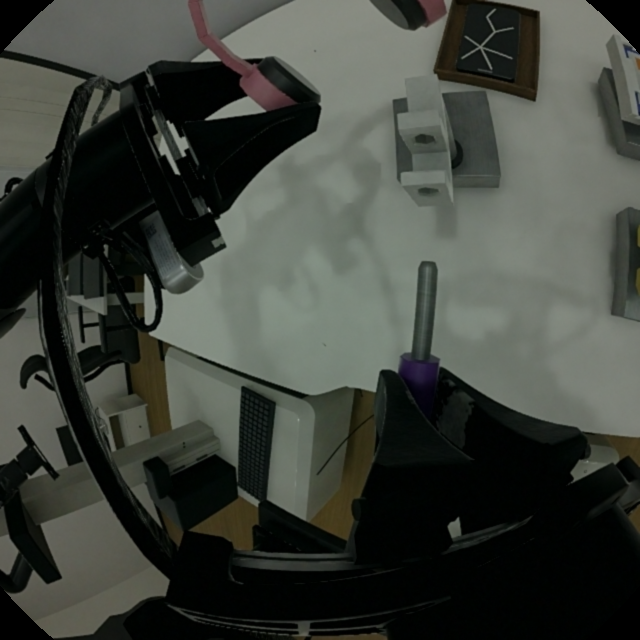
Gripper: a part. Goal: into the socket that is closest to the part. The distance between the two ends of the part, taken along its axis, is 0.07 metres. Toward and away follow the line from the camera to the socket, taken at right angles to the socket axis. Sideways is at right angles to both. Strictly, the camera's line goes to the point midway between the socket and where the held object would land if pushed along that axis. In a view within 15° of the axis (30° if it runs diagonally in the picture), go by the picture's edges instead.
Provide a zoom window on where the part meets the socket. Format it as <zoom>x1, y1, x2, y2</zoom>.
<zoom>270, 120, 530, 380</zoom>
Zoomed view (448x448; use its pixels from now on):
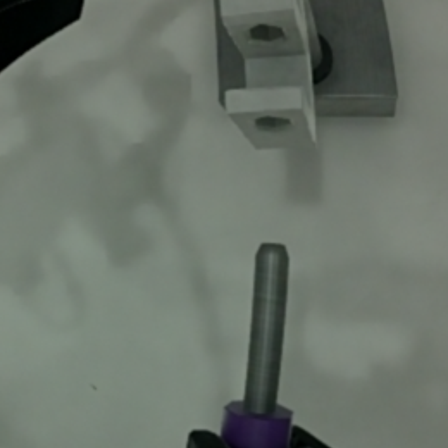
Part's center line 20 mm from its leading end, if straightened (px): (269, 332)
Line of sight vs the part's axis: 86°
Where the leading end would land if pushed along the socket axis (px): (271, 117)
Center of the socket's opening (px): (271, 124)
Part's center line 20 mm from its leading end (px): (267, 332)
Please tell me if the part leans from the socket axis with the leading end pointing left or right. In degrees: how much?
Right, 1°
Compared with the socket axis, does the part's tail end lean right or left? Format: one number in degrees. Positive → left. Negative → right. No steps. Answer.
1
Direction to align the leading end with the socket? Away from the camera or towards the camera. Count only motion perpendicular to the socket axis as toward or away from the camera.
Away
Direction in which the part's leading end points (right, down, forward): [0.04, -0.99, -0.16]
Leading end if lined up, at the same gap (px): (272, 245)
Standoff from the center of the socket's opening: 29.9 mm
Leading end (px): (272, 243)
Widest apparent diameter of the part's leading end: 30 px
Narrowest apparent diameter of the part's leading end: 2 px
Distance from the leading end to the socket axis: 5.5 mm
